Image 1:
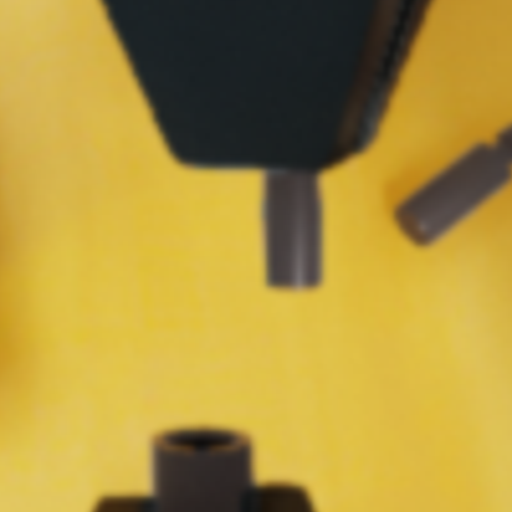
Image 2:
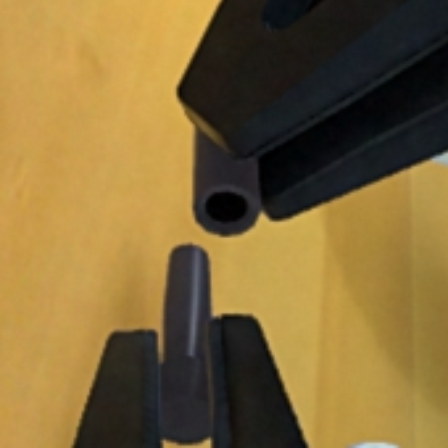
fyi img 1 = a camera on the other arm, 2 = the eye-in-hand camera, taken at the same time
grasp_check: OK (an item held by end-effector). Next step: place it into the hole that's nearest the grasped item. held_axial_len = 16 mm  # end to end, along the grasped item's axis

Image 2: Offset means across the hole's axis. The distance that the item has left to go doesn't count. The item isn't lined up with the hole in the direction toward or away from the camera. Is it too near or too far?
Too near

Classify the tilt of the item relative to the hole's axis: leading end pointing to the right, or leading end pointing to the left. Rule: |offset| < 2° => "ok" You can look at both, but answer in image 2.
ok
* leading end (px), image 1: [294, 286]
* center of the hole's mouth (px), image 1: [201, 438]
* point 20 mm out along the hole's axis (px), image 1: [196, 195]
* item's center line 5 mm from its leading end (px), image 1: [292, 226]
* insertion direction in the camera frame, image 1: [0.02, 0.99, -0.10]
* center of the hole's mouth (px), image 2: [226, 211]
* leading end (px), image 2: [188, 259]
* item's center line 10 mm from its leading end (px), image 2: [186, 353]
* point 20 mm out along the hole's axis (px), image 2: [229, 380]
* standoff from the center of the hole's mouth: 12.3 mm
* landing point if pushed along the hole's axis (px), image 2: [191, 166]
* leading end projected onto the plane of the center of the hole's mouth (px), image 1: [298, 436]
